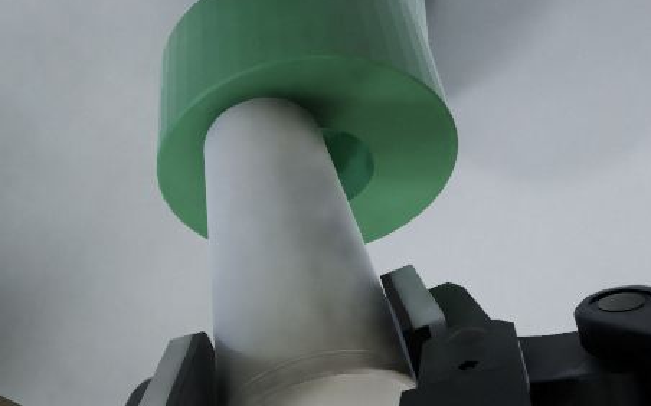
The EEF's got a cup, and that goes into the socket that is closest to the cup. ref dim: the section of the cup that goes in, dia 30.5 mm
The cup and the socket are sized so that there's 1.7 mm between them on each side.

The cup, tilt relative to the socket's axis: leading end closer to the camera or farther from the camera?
farther
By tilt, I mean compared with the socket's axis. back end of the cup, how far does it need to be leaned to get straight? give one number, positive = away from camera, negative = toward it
+8°
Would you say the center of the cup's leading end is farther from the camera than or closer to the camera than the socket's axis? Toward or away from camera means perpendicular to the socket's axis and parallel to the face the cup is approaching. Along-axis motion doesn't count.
closer
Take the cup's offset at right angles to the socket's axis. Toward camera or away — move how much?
16 mm away from the camera.
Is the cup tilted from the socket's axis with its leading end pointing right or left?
left
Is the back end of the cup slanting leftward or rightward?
It slants rightward.
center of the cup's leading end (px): (263, 145)
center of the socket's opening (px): (311, 173)
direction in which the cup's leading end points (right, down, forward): [-0.22, -0.64, 0.74]
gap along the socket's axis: 3 mm
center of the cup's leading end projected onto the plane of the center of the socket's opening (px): (262, 135)
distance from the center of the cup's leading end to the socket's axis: 20 mm
